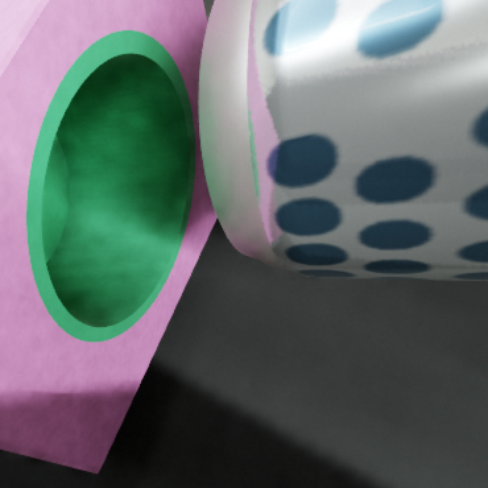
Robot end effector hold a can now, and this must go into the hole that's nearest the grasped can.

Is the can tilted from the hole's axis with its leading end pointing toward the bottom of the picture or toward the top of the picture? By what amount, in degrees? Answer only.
10° down

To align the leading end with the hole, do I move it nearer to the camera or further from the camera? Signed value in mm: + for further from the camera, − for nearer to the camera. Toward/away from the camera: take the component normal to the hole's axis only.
-7.2

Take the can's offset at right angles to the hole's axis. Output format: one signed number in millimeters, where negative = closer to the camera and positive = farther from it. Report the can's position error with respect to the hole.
7.2
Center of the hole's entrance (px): (130,204)
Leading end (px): (250,127)
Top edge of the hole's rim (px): (143,55)
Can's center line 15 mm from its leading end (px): (380,91)
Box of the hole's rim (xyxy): [41, 54, 189, 327]
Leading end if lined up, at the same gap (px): (221,207)
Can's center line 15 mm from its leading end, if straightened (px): (377,112)
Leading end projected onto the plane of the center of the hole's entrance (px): (153,139)
